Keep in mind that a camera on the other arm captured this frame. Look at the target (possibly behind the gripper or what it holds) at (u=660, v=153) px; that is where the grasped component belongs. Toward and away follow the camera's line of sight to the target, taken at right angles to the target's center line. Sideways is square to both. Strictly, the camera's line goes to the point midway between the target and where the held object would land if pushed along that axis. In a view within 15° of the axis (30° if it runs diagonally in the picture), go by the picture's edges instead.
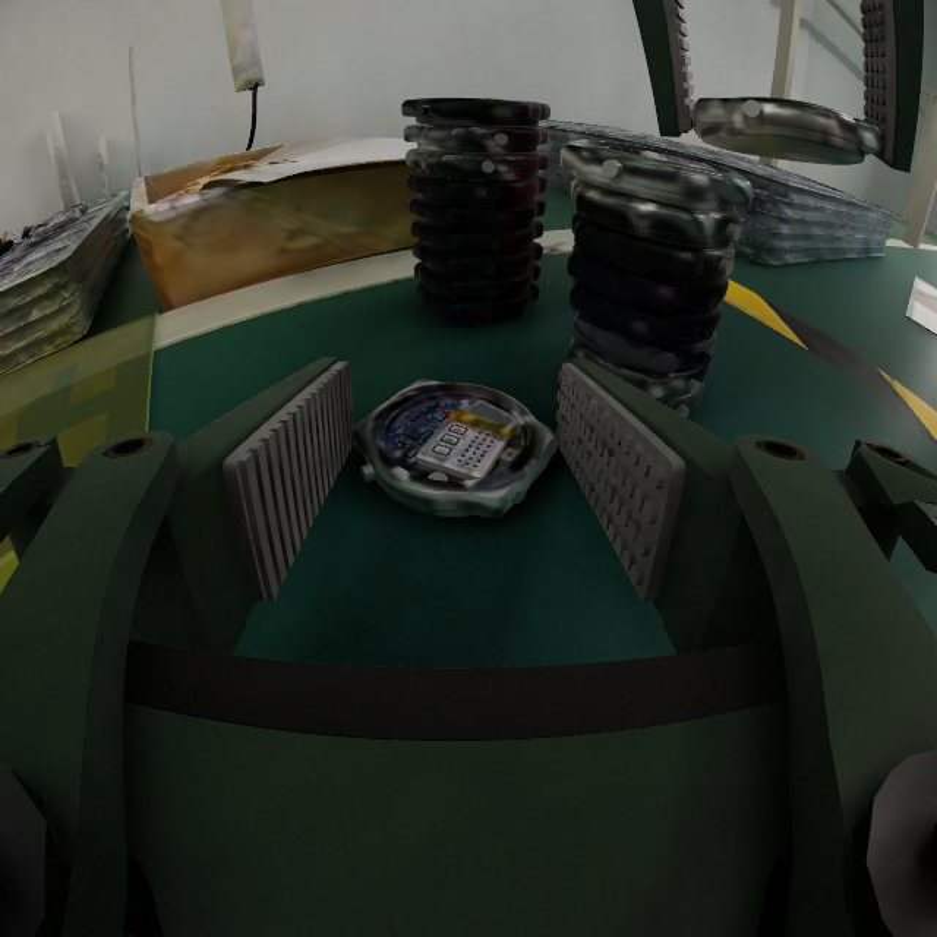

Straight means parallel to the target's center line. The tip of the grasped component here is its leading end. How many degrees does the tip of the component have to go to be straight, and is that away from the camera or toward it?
8.7°, away from the camera
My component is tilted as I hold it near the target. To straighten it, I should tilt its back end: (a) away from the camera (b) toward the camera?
b
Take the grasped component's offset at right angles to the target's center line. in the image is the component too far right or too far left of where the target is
too far right
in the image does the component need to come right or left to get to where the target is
left
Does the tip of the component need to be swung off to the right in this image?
No.
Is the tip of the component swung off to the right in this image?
Yes.
